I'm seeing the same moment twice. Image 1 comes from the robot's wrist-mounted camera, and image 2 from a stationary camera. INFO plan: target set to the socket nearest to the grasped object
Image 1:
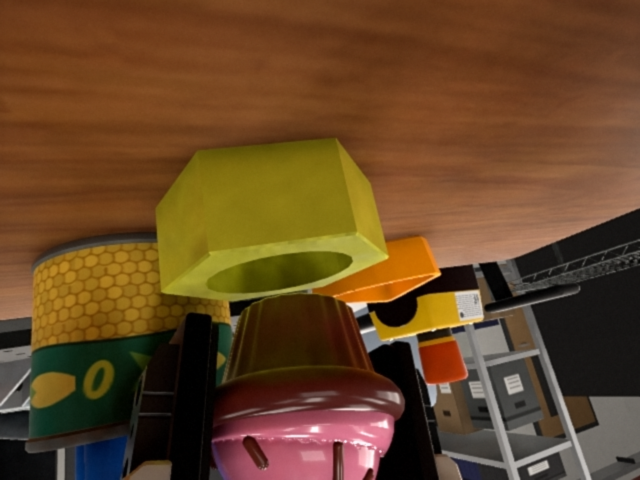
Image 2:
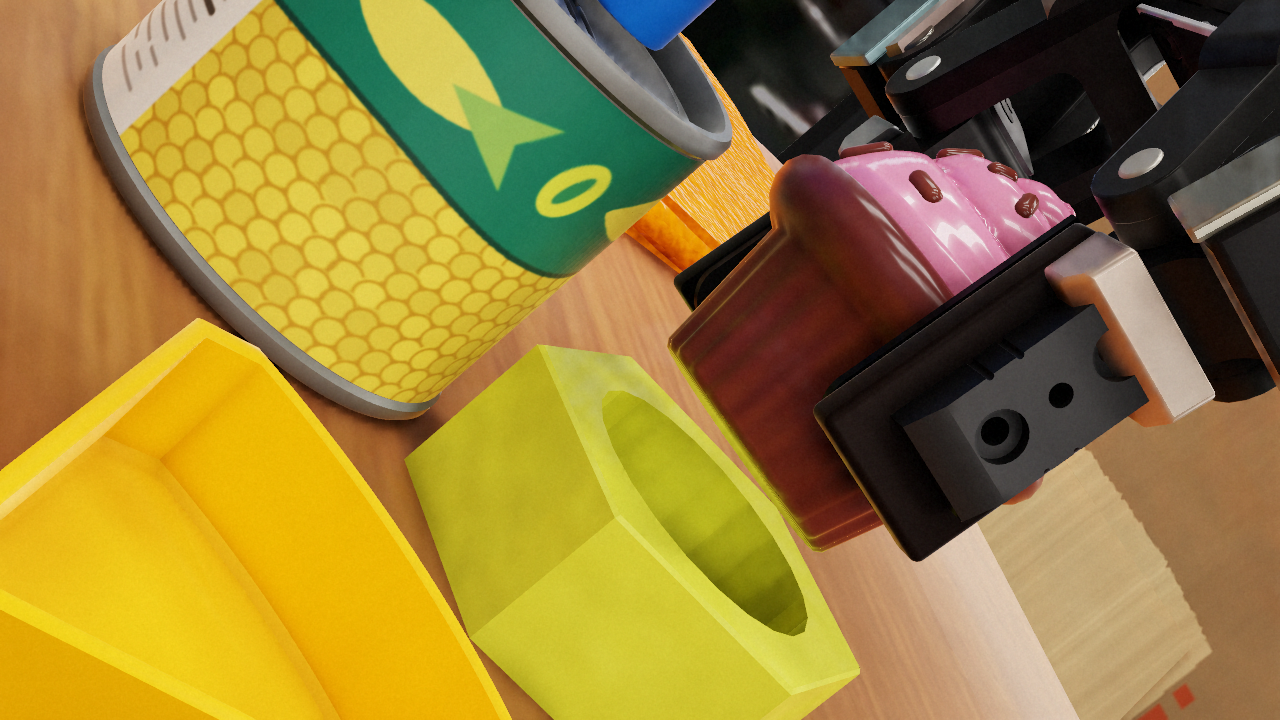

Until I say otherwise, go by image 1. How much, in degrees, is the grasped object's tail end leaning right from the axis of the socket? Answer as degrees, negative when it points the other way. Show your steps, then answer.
Leading end at (296, 316)
30 mm back along its center line: (301, 430)
If it were straight, that would be at (315, 428)
The difference has a component of 13.7 px left
At about 3.91 px/mm, that's 13.7 / 3.91 = 3.5 mm
Its tail end leans asin(3.5 / 30) = 7° that way, so its leading end points right
So: -7

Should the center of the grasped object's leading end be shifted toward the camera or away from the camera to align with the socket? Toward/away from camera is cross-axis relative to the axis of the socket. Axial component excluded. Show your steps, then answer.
Image 1: leading end at (296, 316), socket at (281, 275)
Image 2: leading end at (739, 448), socket at (706, 510)
Let g be the gap along the axis, d the offset away from image 1's camera, and s the offset to the right in image 1
s ≈ 2.3 mm
In image 1 it looks 12.7 mm out along the axis: 0.97 g + 0.23 d = 12.7
In image 2 it looks -3.4 mm across the axis (down is positive): -0.59 d + 0.81 s = -3.4
Solving: g = 11.0 mm, d = 8.9 mm
So: Toward

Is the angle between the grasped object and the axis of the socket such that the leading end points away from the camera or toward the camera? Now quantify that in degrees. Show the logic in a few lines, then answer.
If it were straight, the grasped object would be seen about 83° from end-on
It's seen about 67° from end-on
Its tail end leans 83 - 67 = 16° toward the camera, so its leading end points away from the camera
So: 16° away
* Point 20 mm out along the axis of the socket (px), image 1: (293, 349)
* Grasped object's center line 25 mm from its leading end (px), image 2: (900, 333)
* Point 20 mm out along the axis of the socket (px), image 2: (822, 415)
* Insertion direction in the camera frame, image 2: [-0.74, 0.63, 0.25]
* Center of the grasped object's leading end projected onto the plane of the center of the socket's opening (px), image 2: (675, 501)
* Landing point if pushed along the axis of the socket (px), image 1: (290, 280)

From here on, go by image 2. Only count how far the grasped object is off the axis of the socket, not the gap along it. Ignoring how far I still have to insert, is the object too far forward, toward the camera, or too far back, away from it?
It's too far forward.

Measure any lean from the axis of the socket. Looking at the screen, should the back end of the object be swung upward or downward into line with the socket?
upward

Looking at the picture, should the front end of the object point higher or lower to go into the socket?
lower
